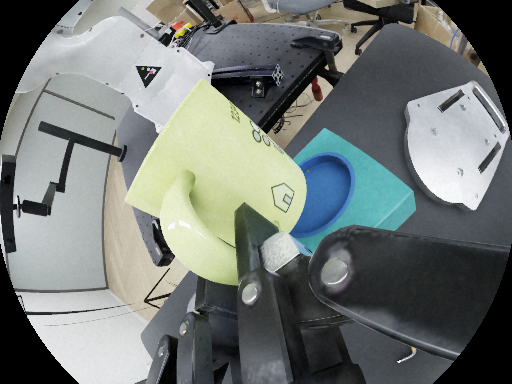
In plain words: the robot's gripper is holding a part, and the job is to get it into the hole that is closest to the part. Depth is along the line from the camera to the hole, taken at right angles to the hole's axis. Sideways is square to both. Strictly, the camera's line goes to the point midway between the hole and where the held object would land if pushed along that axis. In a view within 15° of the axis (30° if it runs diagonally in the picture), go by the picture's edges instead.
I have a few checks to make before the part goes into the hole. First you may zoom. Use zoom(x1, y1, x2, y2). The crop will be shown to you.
zoom(100, 70, 410, 380)
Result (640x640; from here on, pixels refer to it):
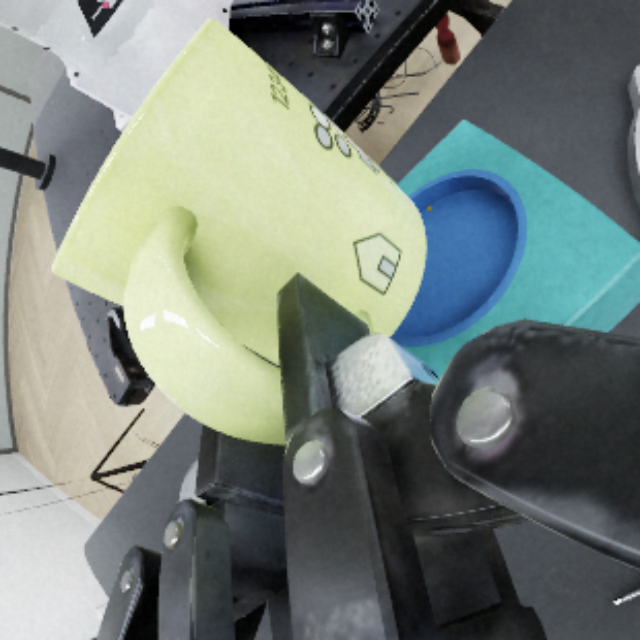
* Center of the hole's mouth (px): (433, 249)
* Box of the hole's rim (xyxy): [364, 175, 517, 337]
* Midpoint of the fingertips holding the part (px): (288, 337)
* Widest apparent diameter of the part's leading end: 206 px
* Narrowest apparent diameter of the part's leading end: 136 px
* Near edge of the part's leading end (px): (395, 334)
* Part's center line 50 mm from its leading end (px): (237, 212)
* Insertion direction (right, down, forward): [0.72, 0.50, 0.48]
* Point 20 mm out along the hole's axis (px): (407, 226)
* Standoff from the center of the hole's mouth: 36.9 mm
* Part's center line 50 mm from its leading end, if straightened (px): (234, 207)
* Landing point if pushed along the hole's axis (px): (393, 312)

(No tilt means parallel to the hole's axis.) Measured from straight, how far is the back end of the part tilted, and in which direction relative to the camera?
7.4°, toward the camera

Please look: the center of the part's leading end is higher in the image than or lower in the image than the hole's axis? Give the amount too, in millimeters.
Lower, 34.3 mm

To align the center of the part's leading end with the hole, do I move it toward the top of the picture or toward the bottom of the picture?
Up
